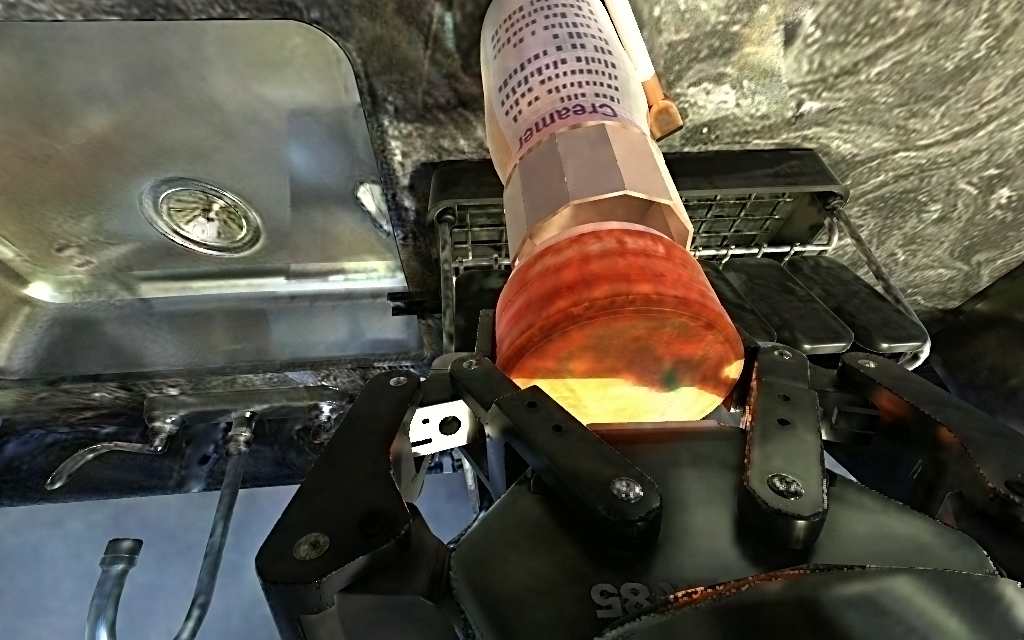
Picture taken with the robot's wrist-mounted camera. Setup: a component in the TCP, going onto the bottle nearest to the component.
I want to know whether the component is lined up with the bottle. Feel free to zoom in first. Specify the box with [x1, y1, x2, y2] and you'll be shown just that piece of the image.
[410, 90, 760, 440]
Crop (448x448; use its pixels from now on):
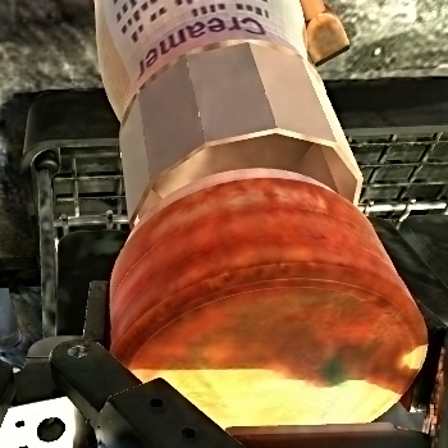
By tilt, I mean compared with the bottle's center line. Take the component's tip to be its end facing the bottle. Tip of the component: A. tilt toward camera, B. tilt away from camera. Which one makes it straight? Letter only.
A
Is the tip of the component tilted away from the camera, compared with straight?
Yes
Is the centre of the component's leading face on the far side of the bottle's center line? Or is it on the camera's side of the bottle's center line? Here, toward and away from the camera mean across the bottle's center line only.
far side
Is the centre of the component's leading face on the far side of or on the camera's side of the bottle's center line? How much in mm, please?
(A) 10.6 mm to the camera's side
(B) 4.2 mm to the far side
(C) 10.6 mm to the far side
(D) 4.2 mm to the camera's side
B
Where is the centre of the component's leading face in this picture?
[237, 270]
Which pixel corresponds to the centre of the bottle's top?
[243, 220]
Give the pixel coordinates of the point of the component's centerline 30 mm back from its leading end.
[257, 356]
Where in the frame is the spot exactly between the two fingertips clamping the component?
[229, 298]
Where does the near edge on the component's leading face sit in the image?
[212, 173]
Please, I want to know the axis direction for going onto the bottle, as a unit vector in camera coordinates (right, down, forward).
[-0.08, -0.83, 0.55]
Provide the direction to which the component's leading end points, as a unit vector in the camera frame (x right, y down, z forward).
[-0.02, -0.72, 0.69]
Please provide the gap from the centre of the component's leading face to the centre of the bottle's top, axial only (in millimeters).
12.9 mm
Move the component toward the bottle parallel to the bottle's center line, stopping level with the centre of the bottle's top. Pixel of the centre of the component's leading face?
[229, 234]
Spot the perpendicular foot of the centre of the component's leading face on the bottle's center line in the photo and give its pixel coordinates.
[253, 257]
